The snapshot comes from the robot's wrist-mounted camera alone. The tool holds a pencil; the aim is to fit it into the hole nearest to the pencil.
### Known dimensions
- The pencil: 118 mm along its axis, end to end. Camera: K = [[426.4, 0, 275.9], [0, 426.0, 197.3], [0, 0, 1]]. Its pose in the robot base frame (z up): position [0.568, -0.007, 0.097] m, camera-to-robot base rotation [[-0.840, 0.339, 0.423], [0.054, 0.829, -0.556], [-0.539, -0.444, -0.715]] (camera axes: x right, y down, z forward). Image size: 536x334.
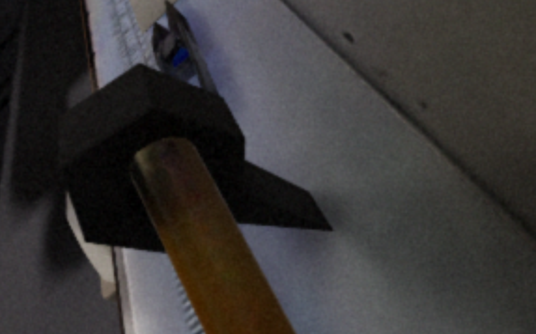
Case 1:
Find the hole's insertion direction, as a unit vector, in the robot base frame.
[0.36, -0.93, 0.00]

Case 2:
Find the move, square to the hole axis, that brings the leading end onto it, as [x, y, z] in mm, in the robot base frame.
[7.0, 2.7, -9.3]

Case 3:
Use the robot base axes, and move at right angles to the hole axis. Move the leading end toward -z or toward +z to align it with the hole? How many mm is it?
-z, 9.3 mm

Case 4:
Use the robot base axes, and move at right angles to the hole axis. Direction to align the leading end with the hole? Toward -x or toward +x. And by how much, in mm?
+x, 7.0 mm

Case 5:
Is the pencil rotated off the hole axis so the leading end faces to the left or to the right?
Left

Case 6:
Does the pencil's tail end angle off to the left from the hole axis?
No

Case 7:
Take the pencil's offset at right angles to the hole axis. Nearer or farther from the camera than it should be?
nearer

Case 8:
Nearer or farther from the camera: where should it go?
farther

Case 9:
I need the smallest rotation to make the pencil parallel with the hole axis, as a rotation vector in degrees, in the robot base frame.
[18, 7, 2]

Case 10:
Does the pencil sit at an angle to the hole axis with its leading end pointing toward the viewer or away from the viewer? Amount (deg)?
Toward, 17°

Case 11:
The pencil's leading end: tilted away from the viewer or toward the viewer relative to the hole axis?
Toward
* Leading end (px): [160, 155]
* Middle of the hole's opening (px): [164, 192]
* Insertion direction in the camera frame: [-0.35, -0.65, 0.67]
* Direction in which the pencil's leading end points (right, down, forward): [-0.49, -0.78, 0.39]
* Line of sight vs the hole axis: 42°
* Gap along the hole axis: 4.1 mm
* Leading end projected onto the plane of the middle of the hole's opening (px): [156, 142]
